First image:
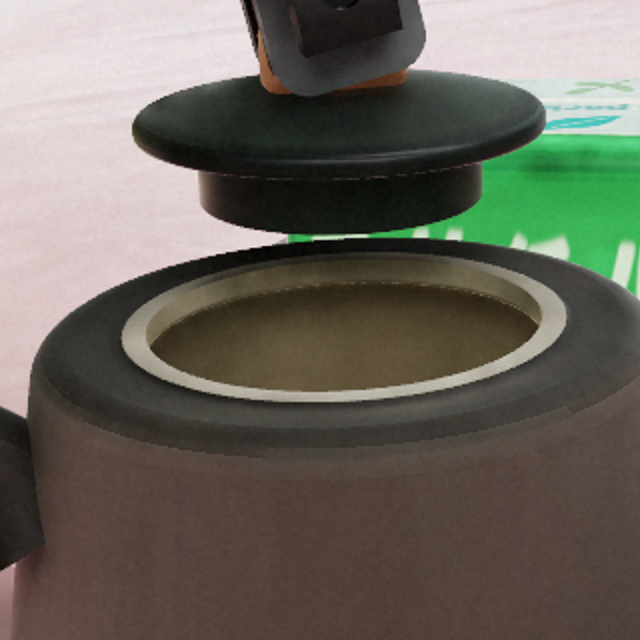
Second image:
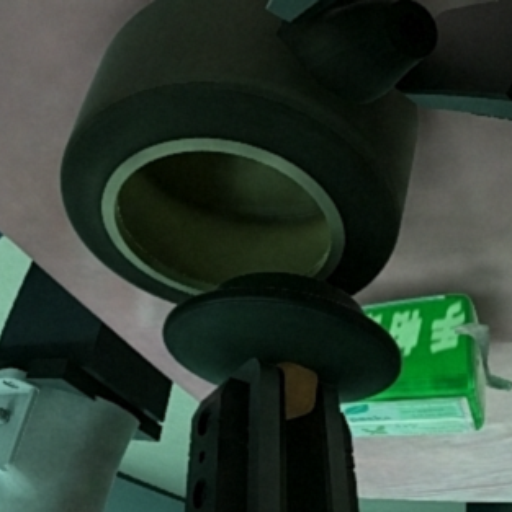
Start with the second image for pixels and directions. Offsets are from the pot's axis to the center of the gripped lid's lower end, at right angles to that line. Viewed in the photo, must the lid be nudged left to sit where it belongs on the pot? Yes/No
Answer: Yes
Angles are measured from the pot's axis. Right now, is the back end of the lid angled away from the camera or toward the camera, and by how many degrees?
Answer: Away from the camera, 2 degrees
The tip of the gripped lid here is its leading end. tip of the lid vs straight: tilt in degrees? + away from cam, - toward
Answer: -2°
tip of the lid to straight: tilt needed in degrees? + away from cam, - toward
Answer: +2°
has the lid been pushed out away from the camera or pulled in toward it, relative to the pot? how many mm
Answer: pushed out away from the camera, 15.9 mm
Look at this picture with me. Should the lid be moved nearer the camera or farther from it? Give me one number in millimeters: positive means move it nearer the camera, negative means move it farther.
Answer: +15.9 mm
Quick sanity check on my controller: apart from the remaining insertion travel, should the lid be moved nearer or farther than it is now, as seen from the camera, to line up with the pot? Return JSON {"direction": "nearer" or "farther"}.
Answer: {"direction": "nearer"}
